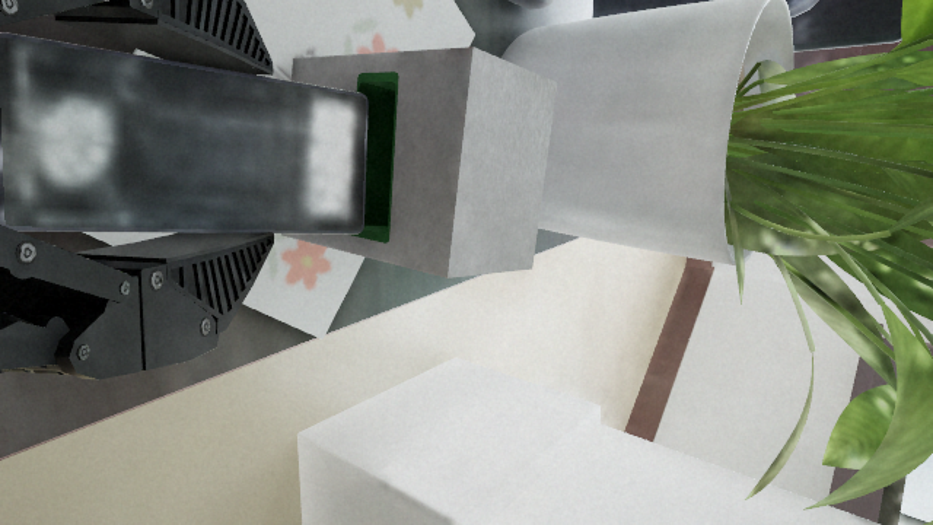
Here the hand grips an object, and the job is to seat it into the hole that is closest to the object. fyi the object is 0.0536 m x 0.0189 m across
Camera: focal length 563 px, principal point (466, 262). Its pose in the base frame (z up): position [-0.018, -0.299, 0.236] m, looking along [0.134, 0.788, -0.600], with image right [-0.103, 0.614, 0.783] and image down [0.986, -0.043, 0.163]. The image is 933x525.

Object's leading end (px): (358, 164)
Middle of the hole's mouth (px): (373, 157)
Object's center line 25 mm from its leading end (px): (296, 159)
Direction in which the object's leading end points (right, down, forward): [0.80, -0.02, 0.59]
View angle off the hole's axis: 48°
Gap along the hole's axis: 4.3 mm
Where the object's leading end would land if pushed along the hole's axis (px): (366, 165)
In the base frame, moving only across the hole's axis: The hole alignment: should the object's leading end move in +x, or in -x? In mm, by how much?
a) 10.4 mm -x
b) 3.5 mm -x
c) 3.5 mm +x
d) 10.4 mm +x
b
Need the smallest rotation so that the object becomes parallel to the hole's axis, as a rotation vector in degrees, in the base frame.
[-16, 0, -1]
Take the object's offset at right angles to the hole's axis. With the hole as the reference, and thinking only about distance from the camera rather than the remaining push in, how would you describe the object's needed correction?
Closer to the camera
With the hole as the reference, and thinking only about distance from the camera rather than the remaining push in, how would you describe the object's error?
Further from the camera than the target
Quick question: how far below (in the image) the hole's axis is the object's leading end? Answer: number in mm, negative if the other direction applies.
3.6
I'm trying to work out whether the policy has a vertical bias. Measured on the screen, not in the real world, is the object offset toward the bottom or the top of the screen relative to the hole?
Bottom
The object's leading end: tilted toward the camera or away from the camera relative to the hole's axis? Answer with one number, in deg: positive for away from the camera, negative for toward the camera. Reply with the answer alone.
-16
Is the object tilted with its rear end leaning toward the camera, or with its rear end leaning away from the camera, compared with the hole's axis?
Away
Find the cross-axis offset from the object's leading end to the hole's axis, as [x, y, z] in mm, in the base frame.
[-3.5, 0.0, 3.5]
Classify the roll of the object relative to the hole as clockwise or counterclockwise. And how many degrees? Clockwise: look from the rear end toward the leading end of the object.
Counterclockwise, 1°
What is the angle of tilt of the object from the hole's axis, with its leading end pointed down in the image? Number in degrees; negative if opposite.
-2
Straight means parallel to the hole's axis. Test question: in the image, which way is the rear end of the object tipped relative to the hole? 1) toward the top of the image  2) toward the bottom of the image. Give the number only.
2
